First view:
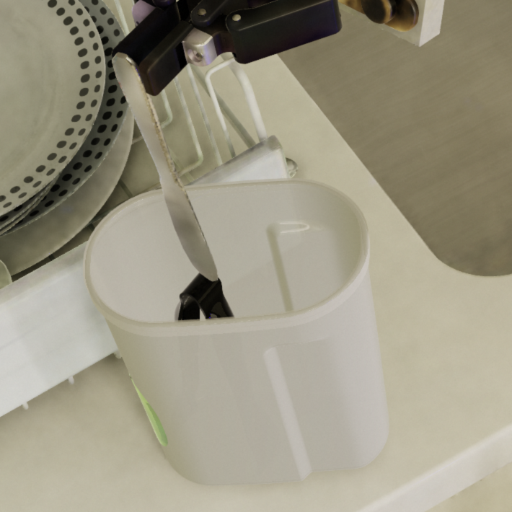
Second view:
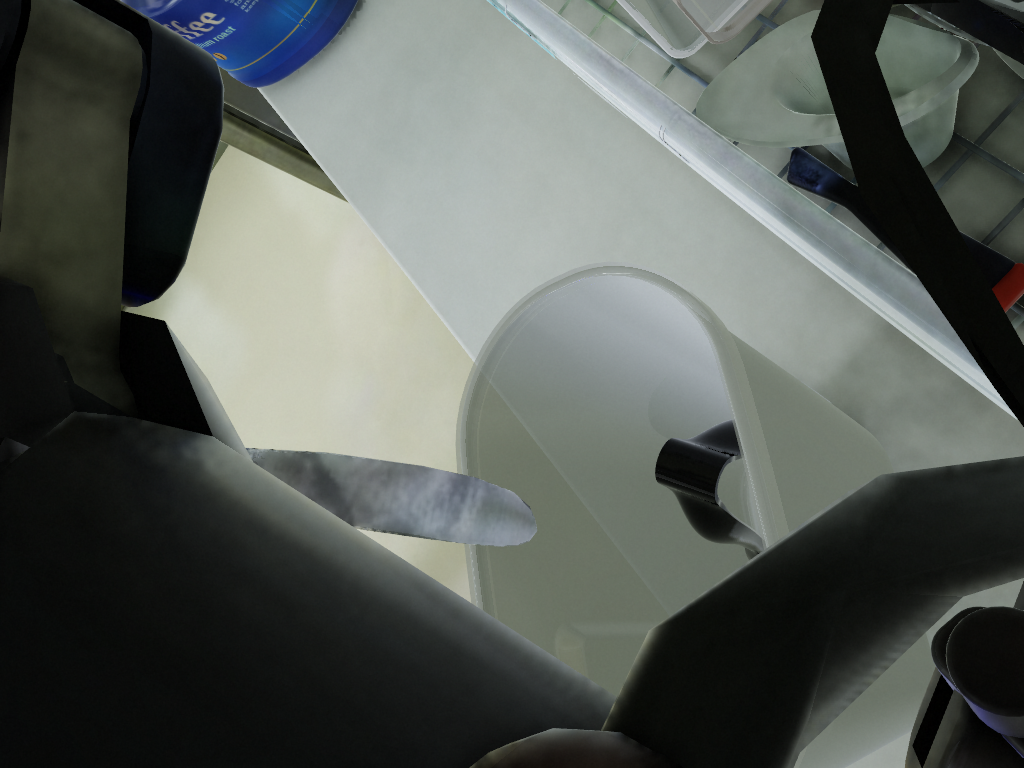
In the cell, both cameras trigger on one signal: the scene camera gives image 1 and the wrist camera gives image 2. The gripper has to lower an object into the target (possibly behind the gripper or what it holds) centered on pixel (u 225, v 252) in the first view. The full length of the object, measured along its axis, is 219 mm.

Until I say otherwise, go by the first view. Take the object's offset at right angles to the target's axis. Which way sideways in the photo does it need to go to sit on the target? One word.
right
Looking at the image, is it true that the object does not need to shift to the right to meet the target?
No
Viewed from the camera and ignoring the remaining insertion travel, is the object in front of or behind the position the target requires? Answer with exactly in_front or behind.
in_front
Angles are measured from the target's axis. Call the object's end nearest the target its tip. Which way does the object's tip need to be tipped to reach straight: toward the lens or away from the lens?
Toward the lens, by 4°.
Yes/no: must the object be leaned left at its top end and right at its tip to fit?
no
